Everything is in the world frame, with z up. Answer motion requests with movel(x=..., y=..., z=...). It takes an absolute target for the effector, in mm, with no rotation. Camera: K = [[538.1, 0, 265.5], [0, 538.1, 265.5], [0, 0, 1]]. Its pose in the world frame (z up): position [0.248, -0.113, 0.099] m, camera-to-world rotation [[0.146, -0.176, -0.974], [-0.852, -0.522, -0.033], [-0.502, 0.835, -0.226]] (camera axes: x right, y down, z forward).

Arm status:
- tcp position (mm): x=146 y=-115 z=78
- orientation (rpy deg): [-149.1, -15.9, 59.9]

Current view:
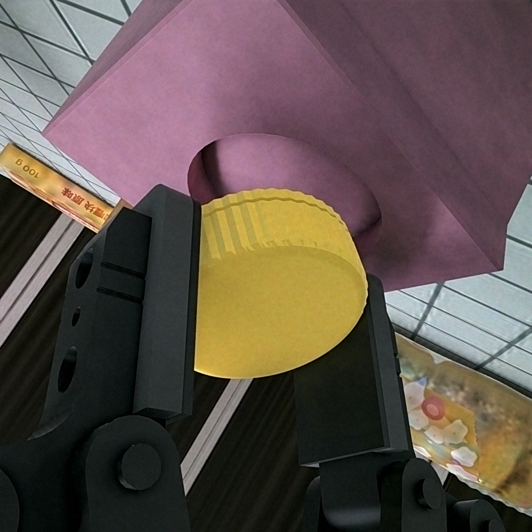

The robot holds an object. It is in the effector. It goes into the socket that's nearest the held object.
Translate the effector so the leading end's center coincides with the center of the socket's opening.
movel(x=141, y=-114, z=63)

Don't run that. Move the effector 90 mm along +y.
movel(x=146, y=-25, z=78)
